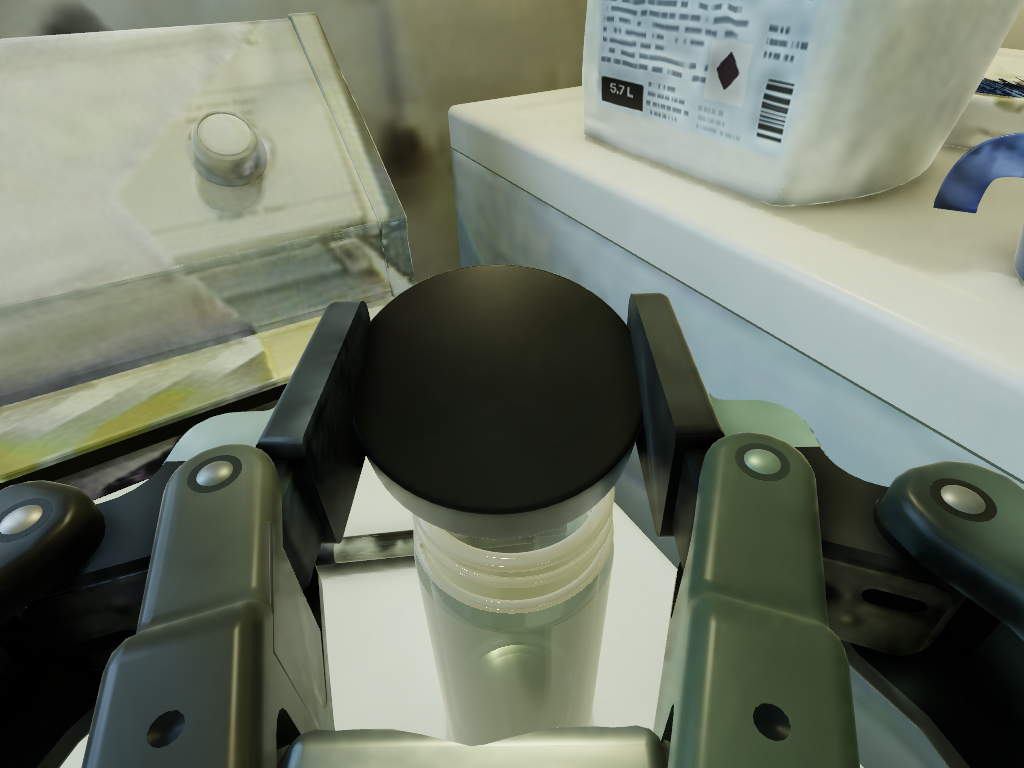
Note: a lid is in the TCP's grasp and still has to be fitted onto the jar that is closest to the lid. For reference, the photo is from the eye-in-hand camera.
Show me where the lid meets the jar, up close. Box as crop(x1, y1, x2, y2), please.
crop(270, 270, 720, 720)
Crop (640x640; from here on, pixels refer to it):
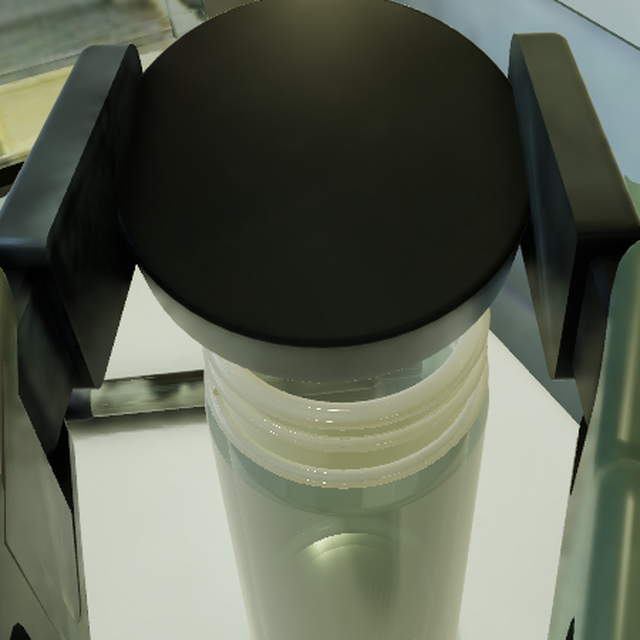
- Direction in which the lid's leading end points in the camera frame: [0.01, 0.54, 0.84]
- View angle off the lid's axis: 30°
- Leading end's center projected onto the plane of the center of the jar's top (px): (331, 310)
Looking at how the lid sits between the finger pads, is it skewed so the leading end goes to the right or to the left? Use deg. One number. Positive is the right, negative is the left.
-1
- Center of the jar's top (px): (344, 297)
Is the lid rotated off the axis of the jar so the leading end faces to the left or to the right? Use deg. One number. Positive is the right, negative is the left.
0
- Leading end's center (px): (325, 197)
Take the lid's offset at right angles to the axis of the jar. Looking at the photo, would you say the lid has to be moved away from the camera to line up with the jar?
Yes
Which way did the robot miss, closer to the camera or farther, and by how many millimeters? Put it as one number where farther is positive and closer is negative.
-2.6 mm
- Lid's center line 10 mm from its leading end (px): (322, 156)
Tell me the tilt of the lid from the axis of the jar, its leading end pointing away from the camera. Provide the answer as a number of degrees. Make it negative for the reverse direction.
+20
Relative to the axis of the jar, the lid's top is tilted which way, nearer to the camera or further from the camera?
Nearer
